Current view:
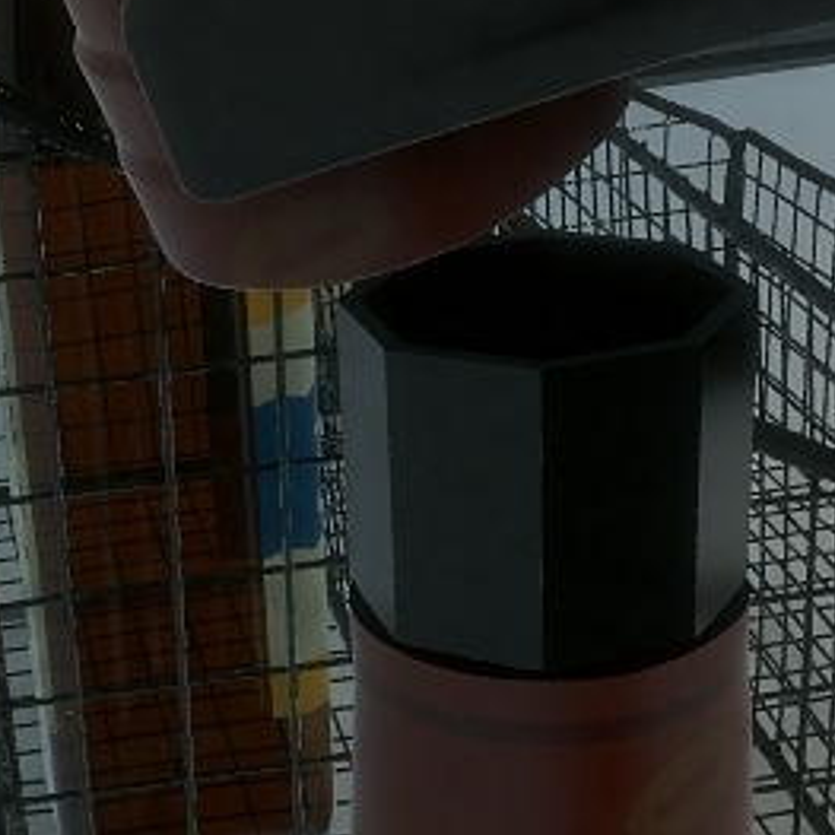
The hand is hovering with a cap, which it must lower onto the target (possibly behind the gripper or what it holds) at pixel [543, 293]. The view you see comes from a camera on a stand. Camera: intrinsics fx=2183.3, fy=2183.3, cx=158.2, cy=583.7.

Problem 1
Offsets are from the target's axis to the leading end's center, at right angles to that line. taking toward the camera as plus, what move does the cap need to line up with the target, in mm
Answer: +2.2 mm

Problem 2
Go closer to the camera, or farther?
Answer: Closer.

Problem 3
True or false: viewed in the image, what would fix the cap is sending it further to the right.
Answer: True

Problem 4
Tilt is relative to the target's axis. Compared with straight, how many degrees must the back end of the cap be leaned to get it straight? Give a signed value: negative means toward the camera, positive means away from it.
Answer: +10°

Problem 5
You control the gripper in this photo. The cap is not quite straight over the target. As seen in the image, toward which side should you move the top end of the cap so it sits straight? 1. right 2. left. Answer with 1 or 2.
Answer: 1

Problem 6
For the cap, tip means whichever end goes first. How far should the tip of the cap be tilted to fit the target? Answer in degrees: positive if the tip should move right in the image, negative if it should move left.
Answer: -16°
